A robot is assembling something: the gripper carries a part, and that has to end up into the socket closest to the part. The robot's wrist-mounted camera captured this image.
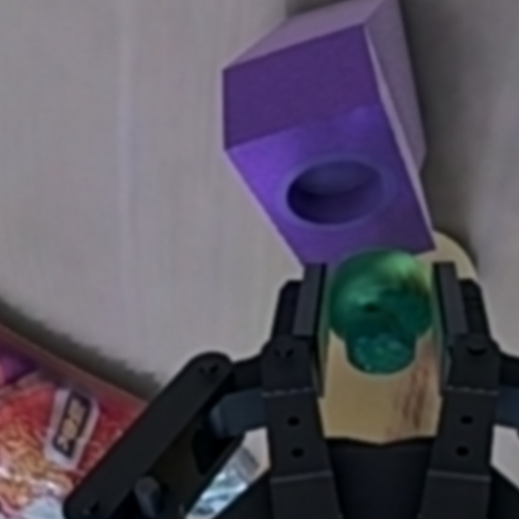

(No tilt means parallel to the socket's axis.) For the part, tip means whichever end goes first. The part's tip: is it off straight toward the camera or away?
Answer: Away, by 10.7°.
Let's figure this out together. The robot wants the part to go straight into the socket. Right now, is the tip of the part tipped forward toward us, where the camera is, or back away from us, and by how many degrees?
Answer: Back away from us, 10.7 degrees.
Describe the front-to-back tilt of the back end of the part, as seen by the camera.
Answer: Leaning toward the camera
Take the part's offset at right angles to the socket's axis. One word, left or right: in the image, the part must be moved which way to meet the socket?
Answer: left
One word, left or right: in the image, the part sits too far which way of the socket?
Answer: right
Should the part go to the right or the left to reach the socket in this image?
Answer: The left
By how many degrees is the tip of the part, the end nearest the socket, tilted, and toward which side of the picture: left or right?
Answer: 7.4° to the right
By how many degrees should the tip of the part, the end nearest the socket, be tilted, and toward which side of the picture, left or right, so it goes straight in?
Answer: 7.4° to the left
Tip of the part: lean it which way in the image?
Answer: Left
